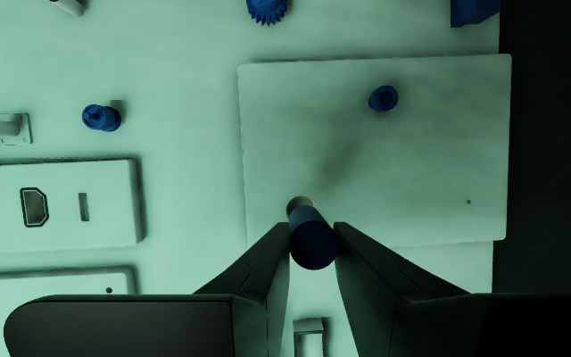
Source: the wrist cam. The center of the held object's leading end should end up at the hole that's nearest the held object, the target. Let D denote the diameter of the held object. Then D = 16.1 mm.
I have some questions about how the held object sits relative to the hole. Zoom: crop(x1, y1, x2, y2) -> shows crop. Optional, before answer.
crop(240, 170, 360, 290)
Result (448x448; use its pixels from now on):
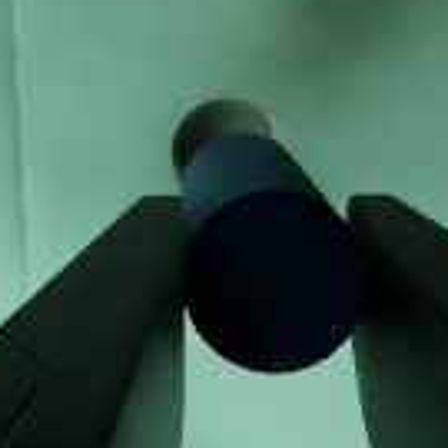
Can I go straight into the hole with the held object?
No. Swing the held object's tail end 2.1° to the right and 5.1° toward the bottom of the picture, pivoting on its leading end. Then slide it straight in.
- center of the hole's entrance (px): [228, 152]
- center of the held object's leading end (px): [242, 193]
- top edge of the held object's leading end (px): [242, 131]
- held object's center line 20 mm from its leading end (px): [252, 221]
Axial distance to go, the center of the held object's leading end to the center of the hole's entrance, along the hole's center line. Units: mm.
Hard to tell when looking along the axis: about 17 to 35 mm. A look from the side would settle it.
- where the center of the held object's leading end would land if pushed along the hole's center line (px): [226, 153]
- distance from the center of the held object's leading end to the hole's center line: 0.2 mm
